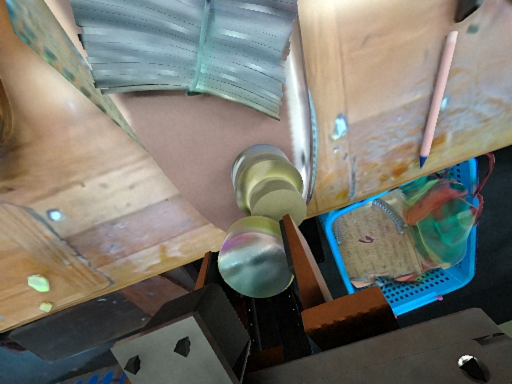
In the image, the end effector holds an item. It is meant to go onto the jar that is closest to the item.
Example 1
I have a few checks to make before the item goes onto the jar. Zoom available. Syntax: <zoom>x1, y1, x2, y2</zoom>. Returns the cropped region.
<zoom>170, 130, 350, 310</zoom>
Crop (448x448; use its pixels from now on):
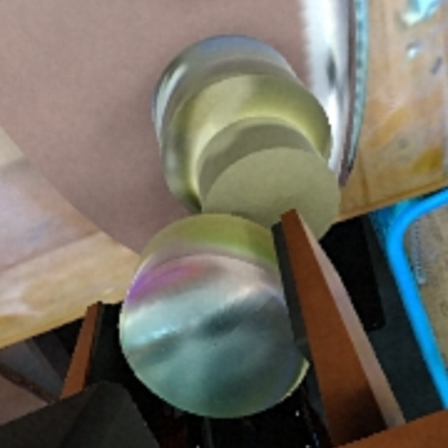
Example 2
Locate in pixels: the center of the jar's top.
(273, 208)
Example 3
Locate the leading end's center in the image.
(220, 292)
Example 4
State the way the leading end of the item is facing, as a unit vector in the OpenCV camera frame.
[0.08, -0.33, 0.94]
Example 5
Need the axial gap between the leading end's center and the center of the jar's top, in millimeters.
8.1
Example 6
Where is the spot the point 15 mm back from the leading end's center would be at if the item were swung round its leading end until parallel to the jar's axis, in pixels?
(229, 332)
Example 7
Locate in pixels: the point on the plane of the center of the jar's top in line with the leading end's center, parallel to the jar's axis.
(215, 273)
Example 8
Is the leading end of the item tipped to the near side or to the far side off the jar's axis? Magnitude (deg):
12 degrees to the far side
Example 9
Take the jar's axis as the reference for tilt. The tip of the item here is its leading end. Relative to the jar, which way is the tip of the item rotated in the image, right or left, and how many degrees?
Right, 10 degrees
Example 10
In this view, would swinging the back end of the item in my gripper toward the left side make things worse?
Yes
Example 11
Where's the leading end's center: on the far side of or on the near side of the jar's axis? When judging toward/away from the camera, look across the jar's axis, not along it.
far side
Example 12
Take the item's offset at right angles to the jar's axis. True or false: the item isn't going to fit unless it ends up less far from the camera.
True
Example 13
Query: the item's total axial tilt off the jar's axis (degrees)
16
